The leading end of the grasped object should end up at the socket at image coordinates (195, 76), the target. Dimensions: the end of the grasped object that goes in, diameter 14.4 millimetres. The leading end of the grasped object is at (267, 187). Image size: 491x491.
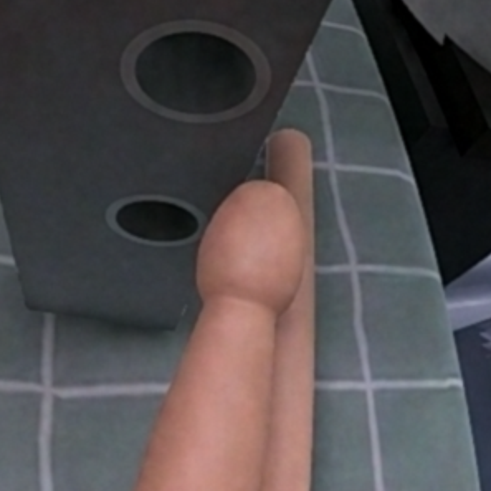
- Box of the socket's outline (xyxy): [134, 31, 256, 114]
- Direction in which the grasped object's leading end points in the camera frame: [0.25, -0.93, 0.28]
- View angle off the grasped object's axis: 60°
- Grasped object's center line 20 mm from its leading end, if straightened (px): (262, 321)
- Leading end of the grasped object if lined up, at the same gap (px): (190, 121)
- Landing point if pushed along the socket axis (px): (267, 143)

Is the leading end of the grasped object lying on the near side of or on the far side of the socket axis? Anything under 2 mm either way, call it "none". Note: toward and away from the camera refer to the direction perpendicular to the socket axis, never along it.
Far side

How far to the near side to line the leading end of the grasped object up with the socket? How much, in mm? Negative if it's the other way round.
13.6

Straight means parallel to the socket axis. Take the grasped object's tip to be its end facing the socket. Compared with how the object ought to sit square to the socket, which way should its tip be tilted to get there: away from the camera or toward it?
Away from the camera

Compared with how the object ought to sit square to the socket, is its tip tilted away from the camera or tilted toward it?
Toward it

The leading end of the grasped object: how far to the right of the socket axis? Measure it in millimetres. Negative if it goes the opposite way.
10.5

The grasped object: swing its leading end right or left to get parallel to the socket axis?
Left
